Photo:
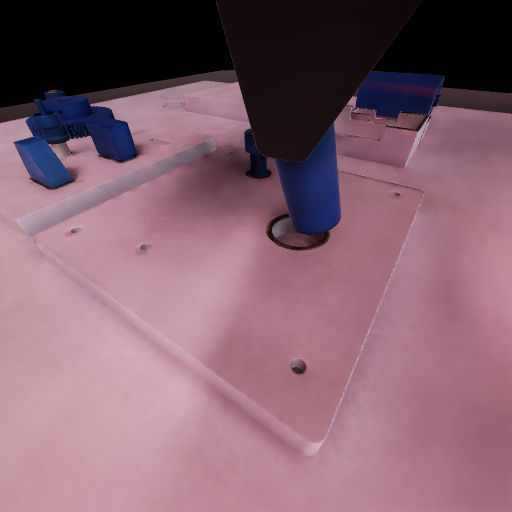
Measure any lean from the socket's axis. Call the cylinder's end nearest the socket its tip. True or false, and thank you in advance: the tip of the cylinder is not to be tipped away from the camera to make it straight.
True
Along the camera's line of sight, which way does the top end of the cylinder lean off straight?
Toward the camera
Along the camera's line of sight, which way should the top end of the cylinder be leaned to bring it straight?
Away from the camera
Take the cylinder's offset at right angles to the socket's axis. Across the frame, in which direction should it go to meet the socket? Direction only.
left
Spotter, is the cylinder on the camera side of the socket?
Yes
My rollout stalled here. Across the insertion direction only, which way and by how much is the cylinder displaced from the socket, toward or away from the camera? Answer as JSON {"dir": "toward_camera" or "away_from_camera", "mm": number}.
{"dir": "toward_camera", "mm": 4.4}
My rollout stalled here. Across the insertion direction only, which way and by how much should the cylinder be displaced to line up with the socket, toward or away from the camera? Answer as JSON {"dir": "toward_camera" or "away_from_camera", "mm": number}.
{"dir": "away_from_camera", "mm": 4.4}
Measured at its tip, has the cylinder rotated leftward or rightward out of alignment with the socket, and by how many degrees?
Rightward, 14°
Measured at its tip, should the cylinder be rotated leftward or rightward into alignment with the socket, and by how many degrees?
Leftward, 14°
